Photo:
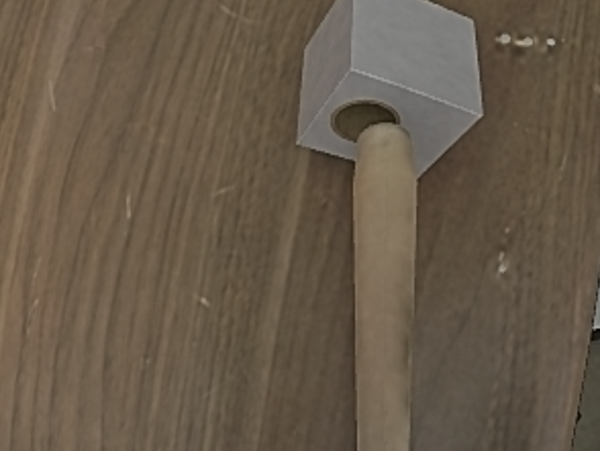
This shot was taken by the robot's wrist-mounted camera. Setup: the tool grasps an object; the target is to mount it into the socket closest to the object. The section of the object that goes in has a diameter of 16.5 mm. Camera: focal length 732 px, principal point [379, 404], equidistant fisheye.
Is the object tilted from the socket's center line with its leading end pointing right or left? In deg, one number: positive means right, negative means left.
0

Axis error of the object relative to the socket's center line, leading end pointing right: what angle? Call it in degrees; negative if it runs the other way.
0

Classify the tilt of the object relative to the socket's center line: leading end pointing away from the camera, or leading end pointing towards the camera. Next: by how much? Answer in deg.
Towards, 1°

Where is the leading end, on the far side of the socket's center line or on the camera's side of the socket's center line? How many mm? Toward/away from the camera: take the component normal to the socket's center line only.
Camera's side, 3.6 mm

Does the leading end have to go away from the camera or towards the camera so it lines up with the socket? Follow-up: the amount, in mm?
Away, 3.6 mm
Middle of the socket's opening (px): [365, 122]
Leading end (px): [385, 134]
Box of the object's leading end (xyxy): [360, 119, 411, 149]
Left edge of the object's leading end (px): [360, 134]
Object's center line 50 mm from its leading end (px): [384, 298]
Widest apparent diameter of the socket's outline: 61 px
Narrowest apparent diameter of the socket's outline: 38 px
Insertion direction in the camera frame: [0.00, -0.96, 0.29]
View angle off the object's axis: 53°
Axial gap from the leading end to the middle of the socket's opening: 7.2 mm
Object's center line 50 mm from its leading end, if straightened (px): [385, 297]
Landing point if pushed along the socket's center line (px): [385, 114]
